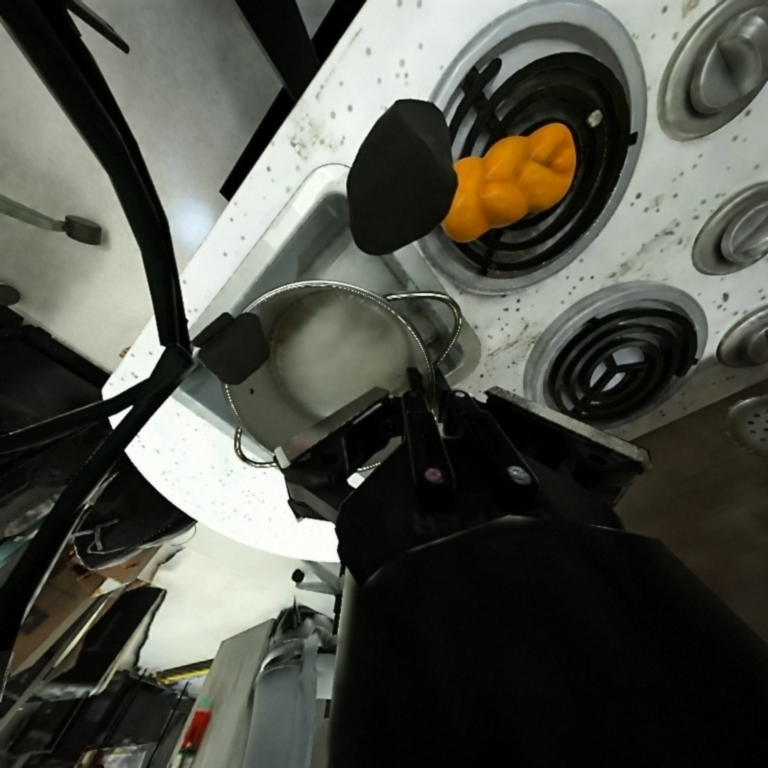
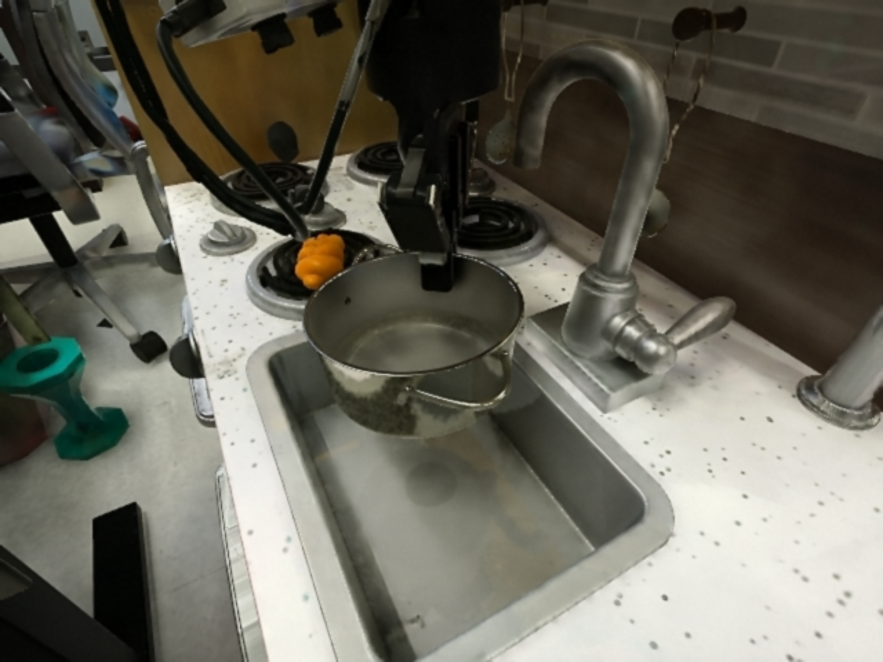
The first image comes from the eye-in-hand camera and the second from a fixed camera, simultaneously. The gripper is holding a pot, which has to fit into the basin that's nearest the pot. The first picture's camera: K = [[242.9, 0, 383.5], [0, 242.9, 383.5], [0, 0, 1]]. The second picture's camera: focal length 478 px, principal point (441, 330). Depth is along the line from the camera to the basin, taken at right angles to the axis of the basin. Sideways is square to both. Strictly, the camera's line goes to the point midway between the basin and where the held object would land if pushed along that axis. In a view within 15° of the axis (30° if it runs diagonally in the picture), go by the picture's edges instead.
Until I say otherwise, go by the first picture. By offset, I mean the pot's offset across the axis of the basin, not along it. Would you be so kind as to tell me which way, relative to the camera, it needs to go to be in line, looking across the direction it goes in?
Away from the camera
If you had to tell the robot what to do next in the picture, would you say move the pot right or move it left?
I'd say move it left.
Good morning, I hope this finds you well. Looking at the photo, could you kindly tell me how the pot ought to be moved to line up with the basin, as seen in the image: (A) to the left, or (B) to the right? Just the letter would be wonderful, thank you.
A
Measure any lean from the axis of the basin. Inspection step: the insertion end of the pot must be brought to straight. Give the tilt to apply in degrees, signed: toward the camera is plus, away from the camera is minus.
4°
